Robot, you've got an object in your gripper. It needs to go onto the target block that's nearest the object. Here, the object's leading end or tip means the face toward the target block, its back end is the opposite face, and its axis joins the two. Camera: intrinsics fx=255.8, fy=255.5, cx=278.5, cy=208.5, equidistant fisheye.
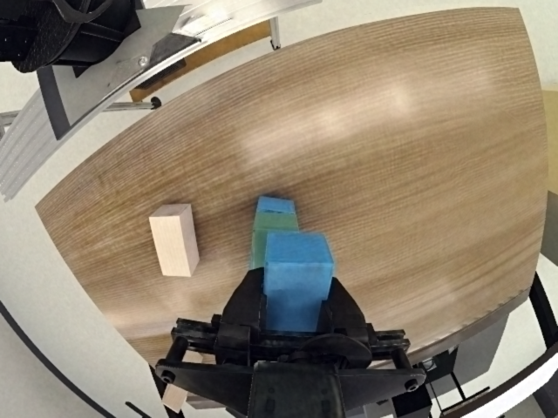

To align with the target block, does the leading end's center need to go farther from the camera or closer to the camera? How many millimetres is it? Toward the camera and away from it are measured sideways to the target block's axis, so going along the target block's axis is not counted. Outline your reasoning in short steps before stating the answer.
Leading end at x=291, y=280, target block at x=273, y=269
Gap along the axis ≈ 29.5 mm
Pushed straight on, it lands at x=290, y=253
Its miss has a component of 16.8 px closer to the camera
Scale that way ≈ 1.22 px/mm
Offset = 16.8 / 1.22 = 13.8 mm
Final answer: Farther, 13.8 mm
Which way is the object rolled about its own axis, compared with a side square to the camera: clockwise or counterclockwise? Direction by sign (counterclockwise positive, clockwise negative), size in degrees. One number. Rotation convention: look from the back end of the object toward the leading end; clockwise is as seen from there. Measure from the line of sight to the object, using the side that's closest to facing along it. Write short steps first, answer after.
Across its leading end, its midline runs from x=265, y=278 to x=316, y=281
Square to the camera, that would run from x=265, y=280 to x=317, y=279
So it's rolled about 6° clockwise
Final answer: -6
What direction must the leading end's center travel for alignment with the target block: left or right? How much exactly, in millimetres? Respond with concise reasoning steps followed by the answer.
Leading end at x=291, y=280, target block at x=273, y=269
Gap along the axis ≈ 29.5 mm
Pushed straight on, it lands at x=290, y=253
Its miss has a component of 16.9 px right
Scale that way ≈ 1.48 px/mm
Offset = 16.9 / 1.48 = 11.4 mm
Final answer: Left, 11.4 mm
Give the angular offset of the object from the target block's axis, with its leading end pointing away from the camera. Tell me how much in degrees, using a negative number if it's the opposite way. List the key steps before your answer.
If it were straight, the object would be seen about 37° from end-on
It's seen about 37° from end-on
Its back end leans 37 - 37 = 0°
Final answer: 0
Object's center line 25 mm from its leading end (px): x=291, y=310
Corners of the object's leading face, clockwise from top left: x=268, y=229, x=325, y=233, x=309, y=319, x=263, y=316
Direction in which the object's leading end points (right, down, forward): [0.03, -0.36, 0.93]
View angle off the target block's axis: 35°
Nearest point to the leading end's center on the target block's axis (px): x=271, y=297
